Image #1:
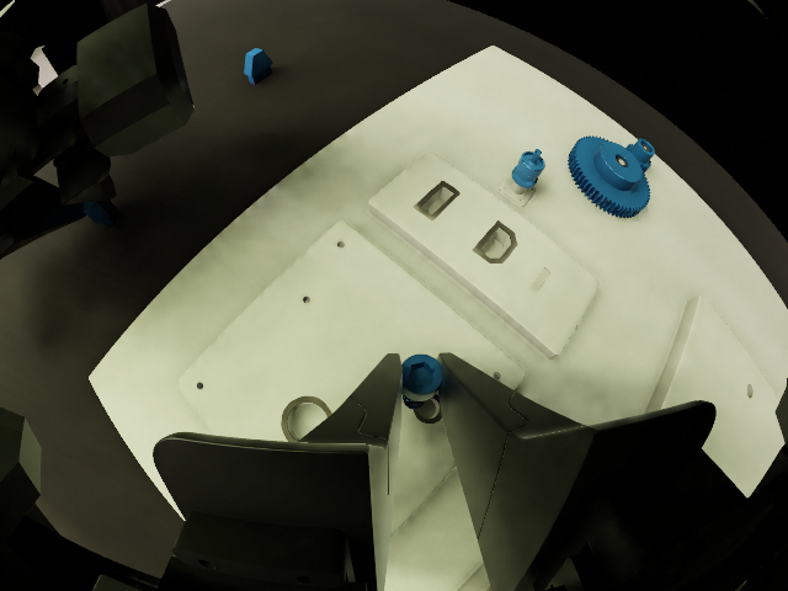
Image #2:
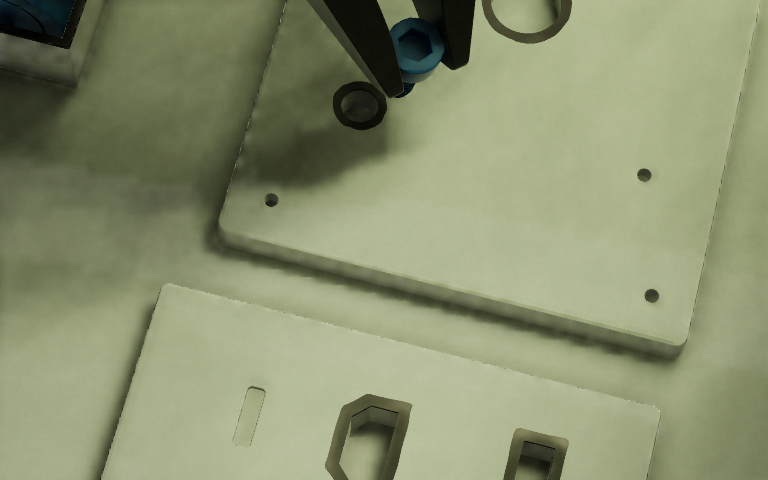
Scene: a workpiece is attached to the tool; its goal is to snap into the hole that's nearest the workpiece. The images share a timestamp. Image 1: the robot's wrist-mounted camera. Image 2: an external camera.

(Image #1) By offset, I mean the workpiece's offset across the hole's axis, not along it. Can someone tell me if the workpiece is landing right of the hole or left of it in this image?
It's landing left of it.

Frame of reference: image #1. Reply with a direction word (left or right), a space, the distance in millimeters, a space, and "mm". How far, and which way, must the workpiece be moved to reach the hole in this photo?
right 7.4 mm

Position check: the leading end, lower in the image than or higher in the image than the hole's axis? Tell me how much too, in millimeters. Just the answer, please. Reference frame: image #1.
higher, 3.3 mm

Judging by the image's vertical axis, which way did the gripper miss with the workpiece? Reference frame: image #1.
Up

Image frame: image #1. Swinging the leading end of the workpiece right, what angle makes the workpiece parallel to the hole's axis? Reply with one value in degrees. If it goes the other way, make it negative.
-1

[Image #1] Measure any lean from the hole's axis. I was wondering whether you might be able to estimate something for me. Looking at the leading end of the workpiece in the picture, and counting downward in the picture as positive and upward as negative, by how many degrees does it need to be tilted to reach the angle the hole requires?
-12°

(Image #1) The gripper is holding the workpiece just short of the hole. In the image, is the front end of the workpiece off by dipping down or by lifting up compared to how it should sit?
down
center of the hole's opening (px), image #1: [429, 408]
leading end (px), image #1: [413, 398]
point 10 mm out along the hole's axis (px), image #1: [432, 407]
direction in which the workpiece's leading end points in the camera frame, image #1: [-0.03, 0.53, 0.85]
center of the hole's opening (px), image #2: [359, 105]
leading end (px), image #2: [396, 81]
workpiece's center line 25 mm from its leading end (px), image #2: [413, 49]
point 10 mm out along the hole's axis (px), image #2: [360, 86]
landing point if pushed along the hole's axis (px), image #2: [393, 104]
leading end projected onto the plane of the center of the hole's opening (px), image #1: [410, 400]

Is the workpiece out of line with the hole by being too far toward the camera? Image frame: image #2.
No

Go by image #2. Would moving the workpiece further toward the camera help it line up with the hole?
Yes
